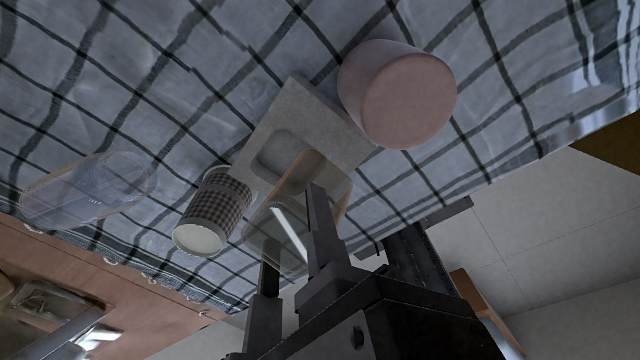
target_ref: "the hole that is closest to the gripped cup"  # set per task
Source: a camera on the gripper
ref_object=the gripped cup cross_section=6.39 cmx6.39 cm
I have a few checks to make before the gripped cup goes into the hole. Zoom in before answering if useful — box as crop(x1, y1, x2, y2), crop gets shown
crop(150, 80, 390, 320)
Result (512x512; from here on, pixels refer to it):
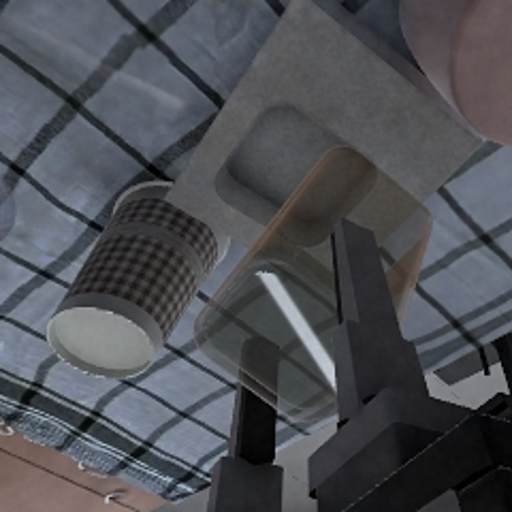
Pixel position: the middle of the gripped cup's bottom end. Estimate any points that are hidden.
(352, 222)
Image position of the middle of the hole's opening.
(295, 181)
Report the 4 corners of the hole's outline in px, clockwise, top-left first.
(274, 89), (388, 171), (311, 254), (204, 190)
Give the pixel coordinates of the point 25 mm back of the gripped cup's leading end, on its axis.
(339, 246)
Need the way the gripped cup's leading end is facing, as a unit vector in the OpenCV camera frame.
[0.20, -0.41, 0.89]
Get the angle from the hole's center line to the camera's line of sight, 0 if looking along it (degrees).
30
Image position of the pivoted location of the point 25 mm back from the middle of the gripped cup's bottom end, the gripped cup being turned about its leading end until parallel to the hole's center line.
(350, 253)
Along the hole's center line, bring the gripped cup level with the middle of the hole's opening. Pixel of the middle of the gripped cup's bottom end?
(352, 212)
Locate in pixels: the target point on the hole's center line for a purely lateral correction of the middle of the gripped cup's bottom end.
(292, 190)
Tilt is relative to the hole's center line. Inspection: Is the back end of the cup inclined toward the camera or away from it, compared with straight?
The back end is inclined 6° toward the camera.
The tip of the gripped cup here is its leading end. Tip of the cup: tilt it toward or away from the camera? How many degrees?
Toward, 6°
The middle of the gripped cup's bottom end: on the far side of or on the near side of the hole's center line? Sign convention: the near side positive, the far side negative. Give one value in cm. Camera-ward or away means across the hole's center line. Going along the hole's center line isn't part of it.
-1.30
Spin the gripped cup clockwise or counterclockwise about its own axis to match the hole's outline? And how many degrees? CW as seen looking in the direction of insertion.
1° clockwise
